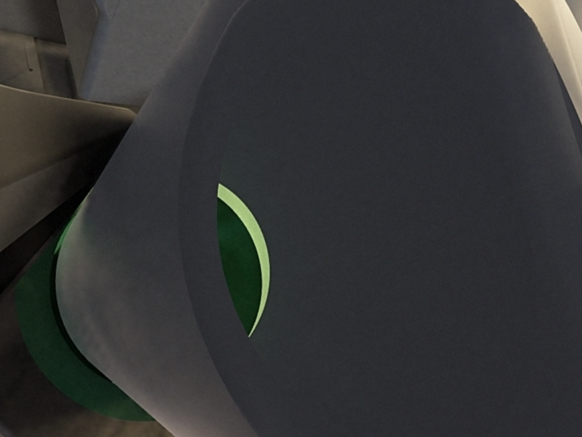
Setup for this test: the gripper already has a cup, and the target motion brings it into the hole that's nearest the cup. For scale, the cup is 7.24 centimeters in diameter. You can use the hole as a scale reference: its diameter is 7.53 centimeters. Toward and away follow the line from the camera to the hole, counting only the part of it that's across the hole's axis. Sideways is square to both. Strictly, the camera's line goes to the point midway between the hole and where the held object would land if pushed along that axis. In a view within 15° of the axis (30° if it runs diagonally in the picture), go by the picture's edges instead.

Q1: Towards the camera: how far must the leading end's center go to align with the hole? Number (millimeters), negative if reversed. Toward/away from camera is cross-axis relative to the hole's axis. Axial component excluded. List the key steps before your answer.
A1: Leading end at (185, 268), hole at (176, 272)
Gap along the axis ≈ 9.5 mm
Pushed straight in, it lands at (175, 273)
Its miss has a component of 2.4 px nearer to the camera
Scale that way ≈ 2.71 px/mm
Offset = 2.4 / 2.71 = 0.9 mm
=> -0.9

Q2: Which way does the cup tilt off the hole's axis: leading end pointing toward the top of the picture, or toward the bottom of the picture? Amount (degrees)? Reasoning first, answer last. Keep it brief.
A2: Leading end at (185, 268)
50 mm back along its center line: (271, 249)
If it were straight, that would be at (274, 221)
The difference has a component of 23.5 px toward the bottom of the picture
At about 4.54 px/mm, that's 23.5 / 4.54 = 5.2 mm
Its tail end leans asin(5.2 / 50) = 6° that way, so its leading end points toward the top of the picture
=> Up, 6°

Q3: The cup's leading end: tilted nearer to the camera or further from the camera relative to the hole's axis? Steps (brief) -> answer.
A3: Leading end at (185, 268)
50 mm back along its center line: (271, 249)
If it were straight, that would be at (274, 221)
The difference has a component of 14.7 px nearer to the camera
At about 3.41 px/mm, that's 14.7 / 3.41 = 4.3 mm
Its tail end leans asin(4.3 / 50) = 5° that way, so its leading end points further from the camera
=> Further

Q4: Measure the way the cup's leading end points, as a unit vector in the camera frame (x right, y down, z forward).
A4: [-0.59, 0.22, 0.78]

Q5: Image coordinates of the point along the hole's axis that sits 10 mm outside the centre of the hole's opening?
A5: (187, 266)

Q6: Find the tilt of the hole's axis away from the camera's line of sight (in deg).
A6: 24°
